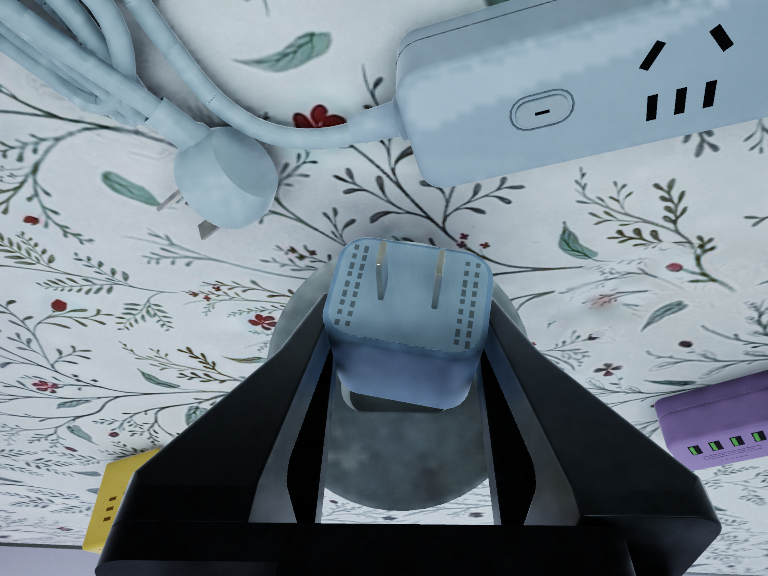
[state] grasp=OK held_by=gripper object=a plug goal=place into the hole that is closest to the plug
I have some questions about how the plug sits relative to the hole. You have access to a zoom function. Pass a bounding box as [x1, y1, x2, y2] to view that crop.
[300, 230, 560, 490]
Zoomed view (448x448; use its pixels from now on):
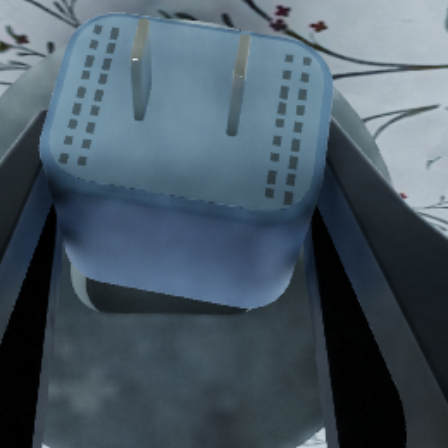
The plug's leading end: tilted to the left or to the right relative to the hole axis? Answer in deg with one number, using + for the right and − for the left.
-1
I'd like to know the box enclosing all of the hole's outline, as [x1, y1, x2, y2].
[69, 162, 270, 315]
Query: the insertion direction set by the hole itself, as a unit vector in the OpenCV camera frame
[0.04, 0.25, 0.97]
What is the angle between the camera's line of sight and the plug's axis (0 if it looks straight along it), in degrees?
22
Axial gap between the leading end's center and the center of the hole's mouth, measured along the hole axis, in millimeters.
Unclear from nearly end-on: about 25 to 45 mm. A side view would settle it.
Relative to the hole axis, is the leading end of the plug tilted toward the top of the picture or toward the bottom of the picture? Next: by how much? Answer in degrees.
14 deg down
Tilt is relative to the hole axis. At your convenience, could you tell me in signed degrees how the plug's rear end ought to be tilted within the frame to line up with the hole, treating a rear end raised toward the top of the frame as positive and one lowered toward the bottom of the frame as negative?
-14°
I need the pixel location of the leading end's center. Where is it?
[184, 216]
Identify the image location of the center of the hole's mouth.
[170, 237]
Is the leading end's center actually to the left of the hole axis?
no
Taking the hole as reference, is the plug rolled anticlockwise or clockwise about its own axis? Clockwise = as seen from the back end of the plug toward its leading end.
clockwise
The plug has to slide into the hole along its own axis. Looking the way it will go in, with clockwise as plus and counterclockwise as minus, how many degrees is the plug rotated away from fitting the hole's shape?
+10°
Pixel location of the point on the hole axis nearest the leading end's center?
[168, 219]
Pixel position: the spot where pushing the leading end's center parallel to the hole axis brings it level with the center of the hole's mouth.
[184, 235]
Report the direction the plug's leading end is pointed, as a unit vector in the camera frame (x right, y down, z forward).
[0.02, 0.49, 0.87]
